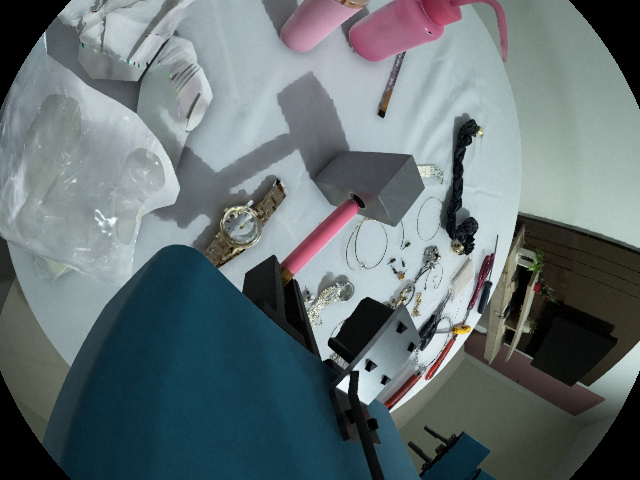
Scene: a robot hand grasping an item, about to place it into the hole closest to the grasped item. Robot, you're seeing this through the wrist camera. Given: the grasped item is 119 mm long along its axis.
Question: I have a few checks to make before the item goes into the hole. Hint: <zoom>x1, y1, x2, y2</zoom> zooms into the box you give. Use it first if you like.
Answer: <zoom>280, 170, 380, 270</zoom>
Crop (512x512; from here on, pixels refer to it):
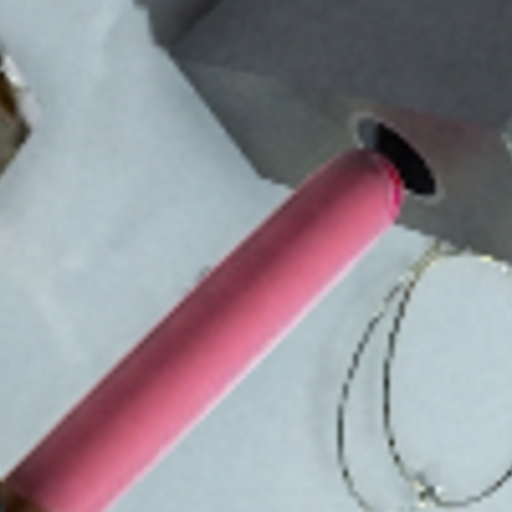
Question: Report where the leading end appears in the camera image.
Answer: (387, 165)
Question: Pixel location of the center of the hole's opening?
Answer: (396, 158)
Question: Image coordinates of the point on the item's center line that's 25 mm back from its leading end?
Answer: (272, 279)
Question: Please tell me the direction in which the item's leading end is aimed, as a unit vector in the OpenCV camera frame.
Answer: [0.68, -0.68, 0.28]
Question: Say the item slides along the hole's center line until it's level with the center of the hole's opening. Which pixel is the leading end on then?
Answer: (395, 157)
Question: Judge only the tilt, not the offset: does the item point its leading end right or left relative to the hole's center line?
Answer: Right
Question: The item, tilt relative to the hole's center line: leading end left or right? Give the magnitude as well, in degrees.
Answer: 3 deg right
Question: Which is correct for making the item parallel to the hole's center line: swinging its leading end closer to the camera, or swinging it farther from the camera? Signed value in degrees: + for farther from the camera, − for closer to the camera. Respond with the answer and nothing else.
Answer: -8
